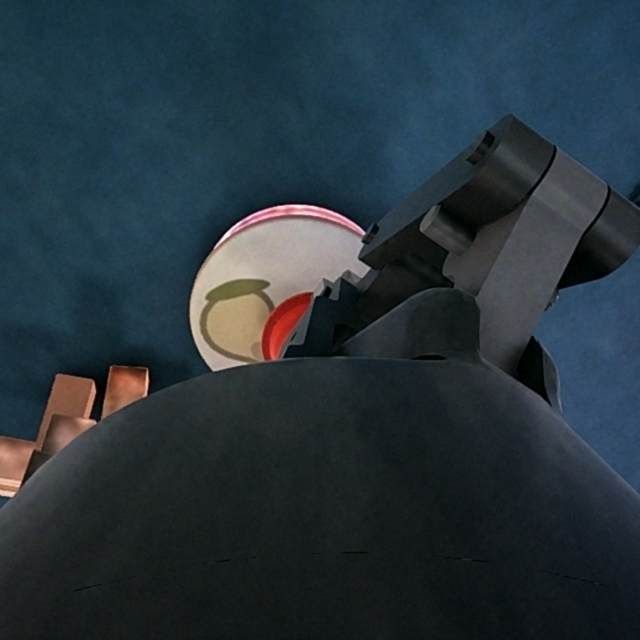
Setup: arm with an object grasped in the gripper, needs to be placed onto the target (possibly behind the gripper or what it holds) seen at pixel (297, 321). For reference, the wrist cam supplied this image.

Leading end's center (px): [312, 340]
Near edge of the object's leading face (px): [309, 291]
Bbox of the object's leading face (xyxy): [260, 291, 362, 387]
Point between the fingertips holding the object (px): [315, 355]
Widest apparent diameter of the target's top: 213 px
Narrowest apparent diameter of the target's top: 186 px
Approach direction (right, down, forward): [-0.04, -0.48, 0.88]
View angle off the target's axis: 29°
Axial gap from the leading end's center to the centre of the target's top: 6.9 mm
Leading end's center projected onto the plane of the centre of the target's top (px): [311, 330]
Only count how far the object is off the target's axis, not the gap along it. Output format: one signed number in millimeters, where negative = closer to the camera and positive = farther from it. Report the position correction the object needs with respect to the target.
-3.6
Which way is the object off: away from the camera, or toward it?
away
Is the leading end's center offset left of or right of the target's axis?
Right
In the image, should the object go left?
Yes
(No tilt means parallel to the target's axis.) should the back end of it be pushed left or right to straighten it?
left
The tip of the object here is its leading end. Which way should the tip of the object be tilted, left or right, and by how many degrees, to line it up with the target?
Right, 7 degrees
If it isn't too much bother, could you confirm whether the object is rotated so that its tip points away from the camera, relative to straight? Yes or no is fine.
Yes
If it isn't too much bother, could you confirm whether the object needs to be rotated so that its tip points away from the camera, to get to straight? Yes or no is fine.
No
